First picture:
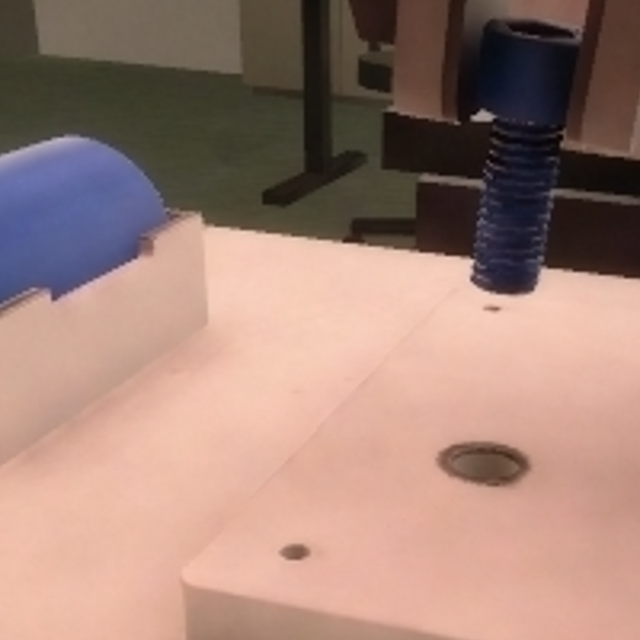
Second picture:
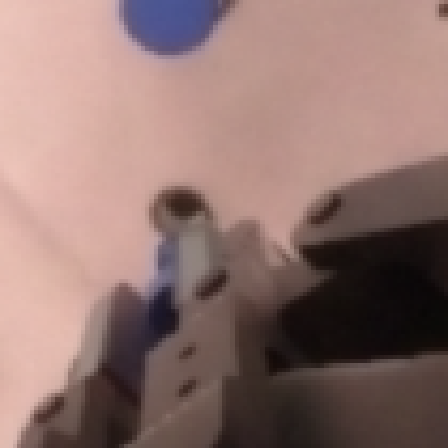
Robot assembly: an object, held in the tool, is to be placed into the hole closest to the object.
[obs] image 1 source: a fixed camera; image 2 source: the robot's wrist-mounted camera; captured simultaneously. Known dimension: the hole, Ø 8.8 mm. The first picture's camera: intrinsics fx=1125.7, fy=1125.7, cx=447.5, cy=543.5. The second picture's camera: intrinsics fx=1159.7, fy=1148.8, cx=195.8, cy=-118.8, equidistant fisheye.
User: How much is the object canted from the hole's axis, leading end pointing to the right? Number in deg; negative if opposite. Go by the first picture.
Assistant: -4
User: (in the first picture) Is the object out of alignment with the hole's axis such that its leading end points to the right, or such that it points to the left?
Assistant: Left
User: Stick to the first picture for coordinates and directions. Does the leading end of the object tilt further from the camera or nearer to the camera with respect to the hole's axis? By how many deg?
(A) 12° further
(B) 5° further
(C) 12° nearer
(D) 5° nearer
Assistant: B
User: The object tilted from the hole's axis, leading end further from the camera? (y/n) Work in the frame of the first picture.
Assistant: Yes
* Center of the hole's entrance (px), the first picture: (485, 462)
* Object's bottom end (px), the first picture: (503, 283)
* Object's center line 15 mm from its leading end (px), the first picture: (523, 156)
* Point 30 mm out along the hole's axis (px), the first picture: (501, 230)
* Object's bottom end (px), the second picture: (178, 255)
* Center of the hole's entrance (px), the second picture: (181, 214)
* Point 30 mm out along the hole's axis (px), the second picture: (171, 268)
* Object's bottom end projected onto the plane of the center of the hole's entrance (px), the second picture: (185, 213)
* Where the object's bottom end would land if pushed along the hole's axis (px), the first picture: (490, 464)
